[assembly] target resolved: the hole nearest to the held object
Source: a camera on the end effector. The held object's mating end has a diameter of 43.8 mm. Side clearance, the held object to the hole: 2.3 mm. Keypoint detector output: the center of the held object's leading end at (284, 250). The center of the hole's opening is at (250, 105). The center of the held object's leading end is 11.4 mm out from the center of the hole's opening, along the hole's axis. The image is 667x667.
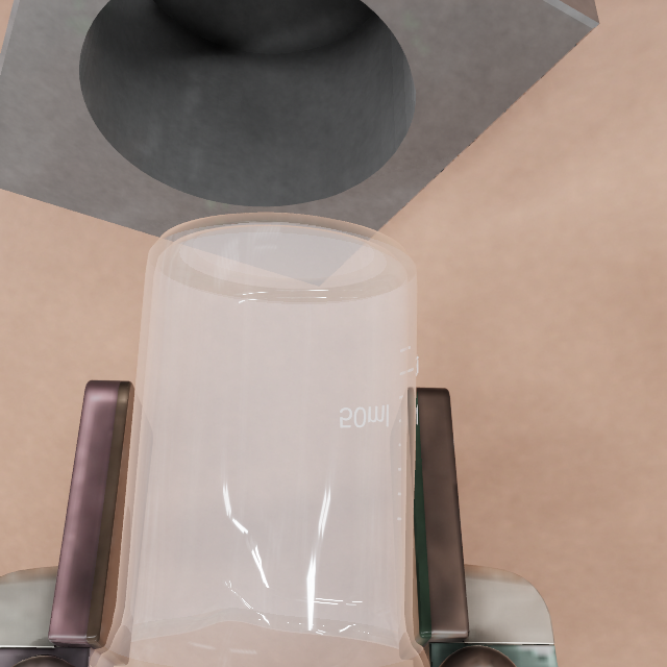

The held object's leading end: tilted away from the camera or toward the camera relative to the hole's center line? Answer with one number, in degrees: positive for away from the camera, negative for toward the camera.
-17
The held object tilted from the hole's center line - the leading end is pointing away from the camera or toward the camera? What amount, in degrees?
17° toward
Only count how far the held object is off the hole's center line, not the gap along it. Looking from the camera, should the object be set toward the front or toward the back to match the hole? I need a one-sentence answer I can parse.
It should be set toward the front.
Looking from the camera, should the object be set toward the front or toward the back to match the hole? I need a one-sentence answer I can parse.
It should be set toward the front.
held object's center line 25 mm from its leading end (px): (276, 402)
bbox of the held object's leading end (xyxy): [157, 204, 410, 284]
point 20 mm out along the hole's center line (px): (241, 215)
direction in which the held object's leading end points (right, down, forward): [0.04, -0.98, 0.20]
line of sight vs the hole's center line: 46°
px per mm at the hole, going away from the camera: 4.9
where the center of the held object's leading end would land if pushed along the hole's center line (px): (287, 195)
